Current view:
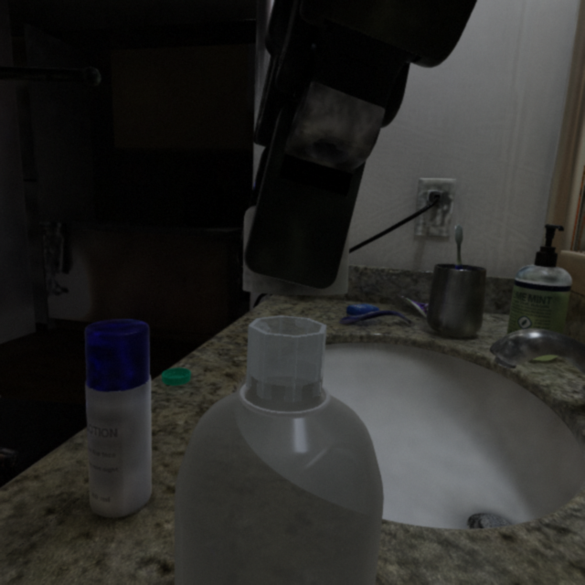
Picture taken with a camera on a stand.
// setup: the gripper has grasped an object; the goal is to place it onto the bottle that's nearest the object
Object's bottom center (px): (295, 290)
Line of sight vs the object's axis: 85.6 deg
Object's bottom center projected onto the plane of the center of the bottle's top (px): (293, 330)
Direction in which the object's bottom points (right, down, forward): [-0.03, 1.00, 0.08]
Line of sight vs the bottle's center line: 74.2 deg
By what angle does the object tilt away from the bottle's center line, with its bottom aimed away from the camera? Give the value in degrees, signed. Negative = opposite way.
-6.7
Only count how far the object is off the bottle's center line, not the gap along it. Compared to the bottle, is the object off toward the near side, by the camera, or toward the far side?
Toward the near side, 5.2 mm.
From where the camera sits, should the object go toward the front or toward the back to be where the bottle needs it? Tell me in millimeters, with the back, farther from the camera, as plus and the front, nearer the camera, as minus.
+5.2 mm
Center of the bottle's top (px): (288, 324)
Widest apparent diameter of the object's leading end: 105 px
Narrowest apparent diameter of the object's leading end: 8 px
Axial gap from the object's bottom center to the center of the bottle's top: 11.3 mm
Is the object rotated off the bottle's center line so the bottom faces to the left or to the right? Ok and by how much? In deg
Right, 0.8 deg
